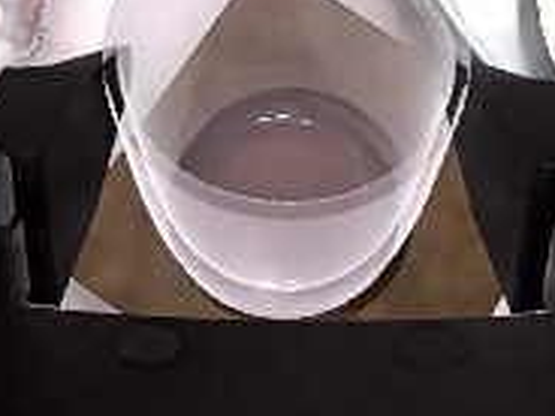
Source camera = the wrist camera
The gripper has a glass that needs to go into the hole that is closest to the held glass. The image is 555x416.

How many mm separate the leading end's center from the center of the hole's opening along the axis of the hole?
Unclear from nearly end-on: roughly 3 to 24 mm. A side view would settle it.
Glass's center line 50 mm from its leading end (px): (285, 100)
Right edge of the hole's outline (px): (415, 209)
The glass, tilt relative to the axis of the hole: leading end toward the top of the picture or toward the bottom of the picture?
Down
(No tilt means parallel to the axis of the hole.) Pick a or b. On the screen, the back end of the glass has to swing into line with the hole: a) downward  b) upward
a
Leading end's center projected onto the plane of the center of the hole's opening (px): (280, 209)
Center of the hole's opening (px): (292, 209)
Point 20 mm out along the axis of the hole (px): (299, 209)
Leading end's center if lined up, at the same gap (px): (296, 209)
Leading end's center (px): (283, 209)
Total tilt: 21°
